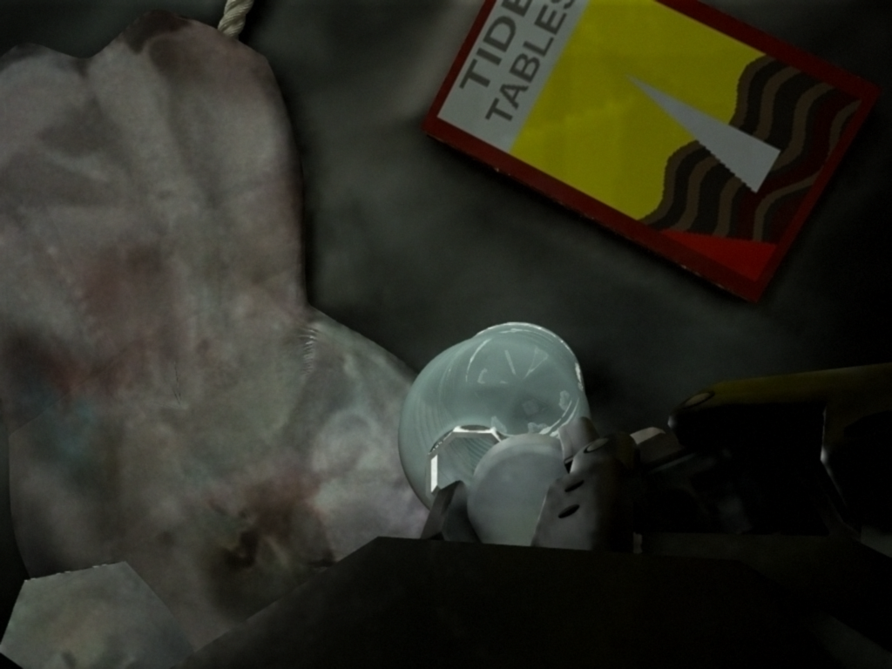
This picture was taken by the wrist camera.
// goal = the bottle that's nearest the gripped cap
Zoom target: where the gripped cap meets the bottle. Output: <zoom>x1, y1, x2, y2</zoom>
<zoom>310, 269, 710, 669</zoom>
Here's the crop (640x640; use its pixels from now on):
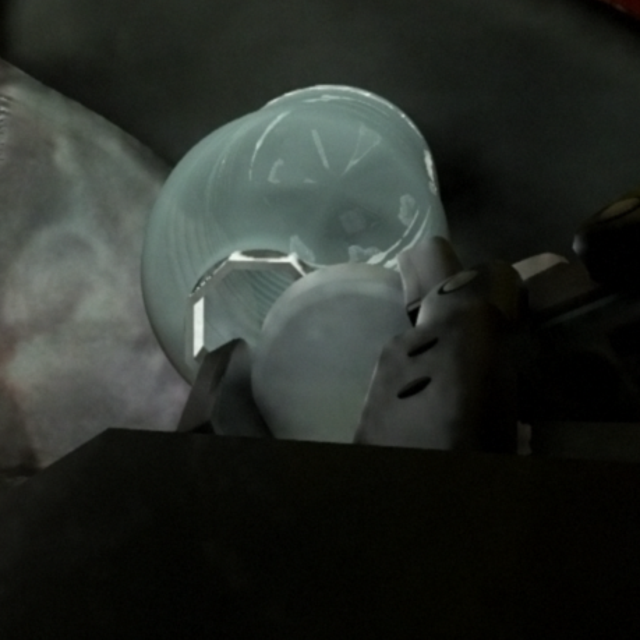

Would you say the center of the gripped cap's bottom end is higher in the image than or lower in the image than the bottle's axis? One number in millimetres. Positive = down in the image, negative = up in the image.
2.1

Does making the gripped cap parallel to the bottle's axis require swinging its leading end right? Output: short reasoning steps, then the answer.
Leading end at (356,359)
10 mm back along its center line: (356,381)
If it were straight, that would be at (354,378)
The difference has a component of 2.1 px right
At about 7.2 px/mm, that's 2.1 / 7.2 = 0.3 mm
Its tail end leans asin(0.3 / 10) = 2° that way, so its leading end points left
So: yes

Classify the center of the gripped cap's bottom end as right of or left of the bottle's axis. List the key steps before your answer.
Leading end at (356,359), bottle at (259,335)
Gap along the axis ≈ 4.0 mm
Pushed straight on, it lands at (357,352)
Its miss has a component of 98.6 px right
Scale that way ≈ 6.56 px/mm
Offset = 98.6 / 6.56 = 15.0 mm
So: right

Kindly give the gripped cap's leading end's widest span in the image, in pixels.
202 px

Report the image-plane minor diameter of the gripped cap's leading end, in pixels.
192 px

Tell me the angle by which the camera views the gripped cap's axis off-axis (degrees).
17°

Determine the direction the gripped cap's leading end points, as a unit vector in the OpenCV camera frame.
[0.12, -0.09, 0.99]
